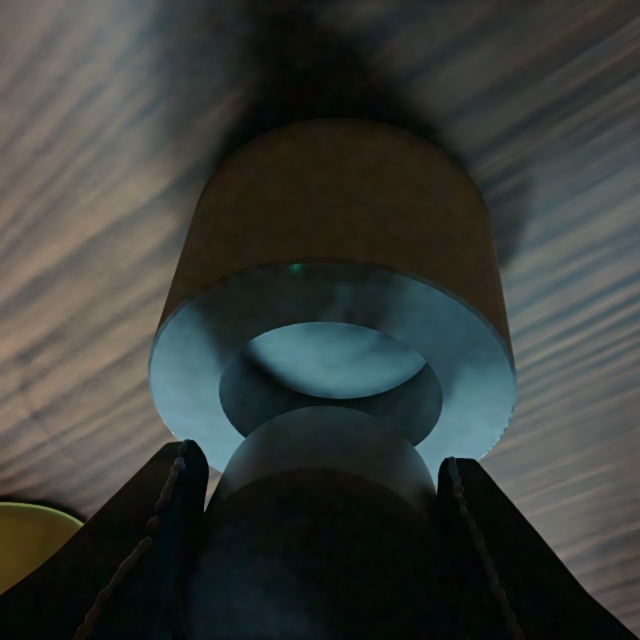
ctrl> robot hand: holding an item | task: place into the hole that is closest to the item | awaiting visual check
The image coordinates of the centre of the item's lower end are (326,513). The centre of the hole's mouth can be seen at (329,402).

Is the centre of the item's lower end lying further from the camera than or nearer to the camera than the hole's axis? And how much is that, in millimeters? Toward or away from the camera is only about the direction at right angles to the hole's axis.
0 mm

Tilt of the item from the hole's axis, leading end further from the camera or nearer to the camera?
further

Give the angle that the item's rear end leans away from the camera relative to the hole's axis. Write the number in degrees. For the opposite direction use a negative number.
-35

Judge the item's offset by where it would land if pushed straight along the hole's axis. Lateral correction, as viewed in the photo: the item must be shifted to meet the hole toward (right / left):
Left

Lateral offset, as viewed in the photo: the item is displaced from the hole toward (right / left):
Right

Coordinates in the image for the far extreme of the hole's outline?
(325,467)

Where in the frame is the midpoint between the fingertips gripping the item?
(326,490)

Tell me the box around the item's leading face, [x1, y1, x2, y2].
[216, 405, 438, 616]

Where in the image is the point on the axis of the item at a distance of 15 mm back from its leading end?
(320,562)

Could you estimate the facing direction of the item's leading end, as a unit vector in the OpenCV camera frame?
[0.06, -0.15, 0.99]

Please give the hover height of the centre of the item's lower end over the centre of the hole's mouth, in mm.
21

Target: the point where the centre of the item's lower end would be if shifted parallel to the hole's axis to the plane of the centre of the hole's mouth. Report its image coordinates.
(334,403)
